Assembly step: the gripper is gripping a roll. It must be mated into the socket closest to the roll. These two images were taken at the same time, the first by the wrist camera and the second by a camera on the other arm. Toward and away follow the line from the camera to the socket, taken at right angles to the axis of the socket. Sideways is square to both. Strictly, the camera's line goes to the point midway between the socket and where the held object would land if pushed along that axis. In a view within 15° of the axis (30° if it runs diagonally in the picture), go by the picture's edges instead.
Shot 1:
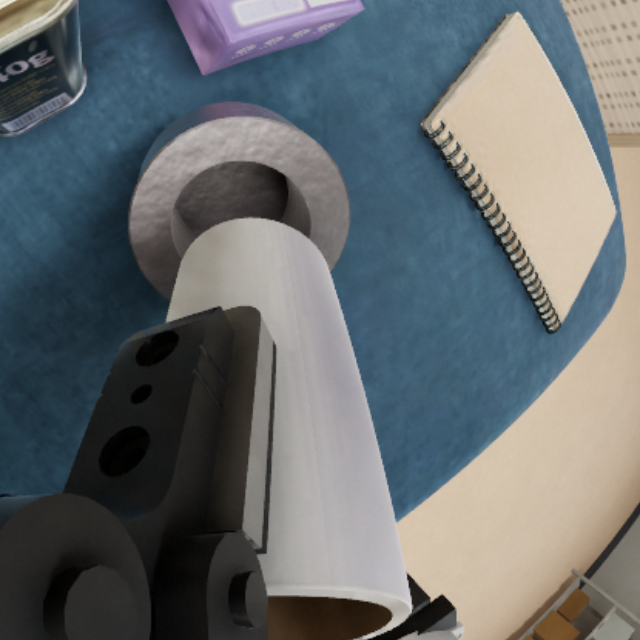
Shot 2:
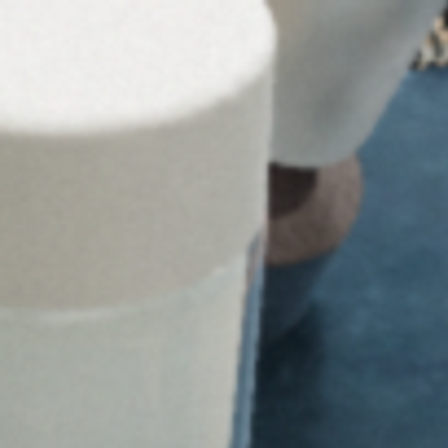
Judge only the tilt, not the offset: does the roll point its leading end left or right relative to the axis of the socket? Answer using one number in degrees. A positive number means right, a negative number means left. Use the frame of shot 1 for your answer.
7

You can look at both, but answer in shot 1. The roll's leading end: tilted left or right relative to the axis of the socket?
Right

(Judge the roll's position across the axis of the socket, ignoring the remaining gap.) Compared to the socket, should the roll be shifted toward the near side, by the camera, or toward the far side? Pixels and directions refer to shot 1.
Toward the near side, 7 mm.

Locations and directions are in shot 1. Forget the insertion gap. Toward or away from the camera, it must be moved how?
Toward the camera

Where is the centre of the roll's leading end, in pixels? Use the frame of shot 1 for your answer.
[255, 289]

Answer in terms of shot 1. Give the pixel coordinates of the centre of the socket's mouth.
[242, 228]

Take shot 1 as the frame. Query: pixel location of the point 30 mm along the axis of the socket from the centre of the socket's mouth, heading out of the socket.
[254, 269]

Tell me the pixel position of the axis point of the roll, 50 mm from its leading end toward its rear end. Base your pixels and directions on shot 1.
[258, 416]

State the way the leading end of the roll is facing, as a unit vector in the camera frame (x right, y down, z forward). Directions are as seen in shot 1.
[-0.01, -0.66, 0.75]

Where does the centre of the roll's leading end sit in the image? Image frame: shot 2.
[294, 98]

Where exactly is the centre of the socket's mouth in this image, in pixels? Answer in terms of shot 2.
[237, 154]

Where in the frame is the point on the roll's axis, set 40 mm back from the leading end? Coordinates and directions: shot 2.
[341, 11]

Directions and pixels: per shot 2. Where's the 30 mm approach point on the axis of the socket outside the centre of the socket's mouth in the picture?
[272, 85]

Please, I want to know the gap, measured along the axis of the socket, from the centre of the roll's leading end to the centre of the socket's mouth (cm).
3.0 cm

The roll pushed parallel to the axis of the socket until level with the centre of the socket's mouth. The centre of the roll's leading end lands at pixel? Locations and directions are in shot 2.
[258, 166]

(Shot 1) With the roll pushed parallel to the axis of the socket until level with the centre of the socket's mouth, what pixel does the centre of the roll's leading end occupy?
[243, 246]

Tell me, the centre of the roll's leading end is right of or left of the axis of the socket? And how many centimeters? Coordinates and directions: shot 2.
Right, 0.7 cm

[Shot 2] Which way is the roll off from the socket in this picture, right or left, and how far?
Right, 7 mm
